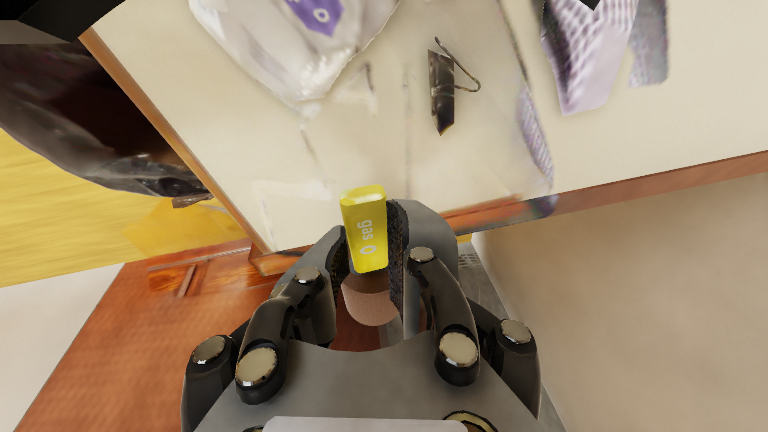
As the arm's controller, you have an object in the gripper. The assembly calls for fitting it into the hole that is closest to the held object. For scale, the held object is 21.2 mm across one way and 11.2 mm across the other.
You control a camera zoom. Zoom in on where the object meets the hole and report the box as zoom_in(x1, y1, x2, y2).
zoom_in(300, 160, 470, 330)
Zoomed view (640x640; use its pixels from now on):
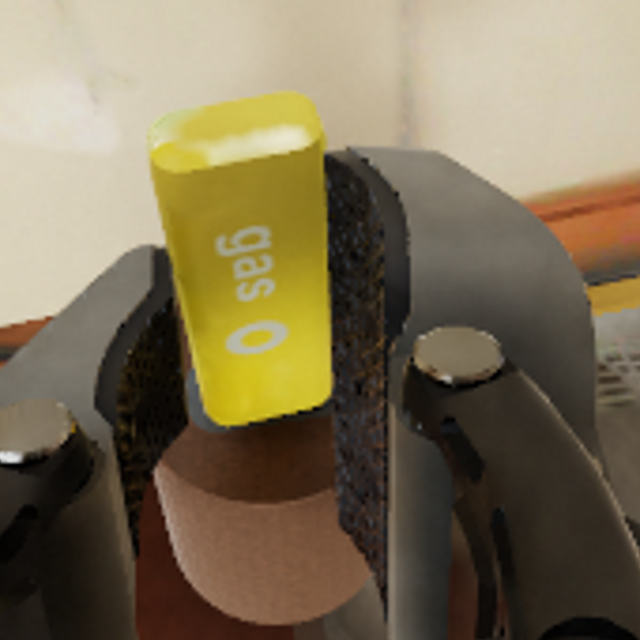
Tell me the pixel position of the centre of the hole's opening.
[268, 385]
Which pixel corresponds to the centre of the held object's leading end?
[267, 392]
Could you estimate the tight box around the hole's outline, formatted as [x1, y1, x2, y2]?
[200, 349, 337, 423]
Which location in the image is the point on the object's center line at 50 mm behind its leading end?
[242, 189]
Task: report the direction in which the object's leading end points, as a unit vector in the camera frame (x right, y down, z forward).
[0.03, 0.65, 0.76]
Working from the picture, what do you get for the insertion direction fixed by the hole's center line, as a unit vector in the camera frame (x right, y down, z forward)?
[0.01, 0.70, 0.71]
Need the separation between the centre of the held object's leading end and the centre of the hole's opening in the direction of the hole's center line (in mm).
2 mm
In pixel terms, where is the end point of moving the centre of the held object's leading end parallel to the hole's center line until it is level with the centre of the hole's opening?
[268, 398]
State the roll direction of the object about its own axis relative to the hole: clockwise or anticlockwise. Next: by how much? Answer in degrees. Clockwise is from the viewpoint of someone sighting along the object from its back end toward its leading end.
anticlockwise, 4 degrees
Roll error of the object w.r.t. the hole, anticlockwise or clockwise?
anticlockwise
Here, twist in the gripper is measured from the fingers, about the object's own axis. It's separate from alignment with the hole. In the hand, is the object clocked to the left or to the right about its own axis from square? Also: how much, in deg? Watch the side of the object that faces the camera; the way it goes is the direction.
right, 10 degrees
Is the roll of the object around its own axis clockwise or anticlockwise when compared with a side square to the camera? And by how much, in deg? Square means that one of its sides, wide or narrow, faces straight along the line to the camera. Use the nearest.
anticlockwise, 5 degrees
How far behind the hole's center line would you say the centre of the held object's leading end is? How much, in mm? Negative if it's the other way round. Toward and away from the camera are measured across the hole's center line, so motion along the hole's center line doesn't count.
-3
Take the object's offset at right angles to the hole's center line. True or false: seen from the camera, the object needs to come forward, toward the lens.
False
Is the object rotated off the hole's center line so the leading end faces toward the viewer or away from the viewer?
away
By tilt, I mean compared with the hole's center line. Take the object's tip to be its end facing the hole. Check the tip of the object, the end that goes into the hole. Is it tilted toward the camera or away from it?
Away from it
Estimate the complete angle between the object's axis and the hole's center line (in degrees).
4 degrees
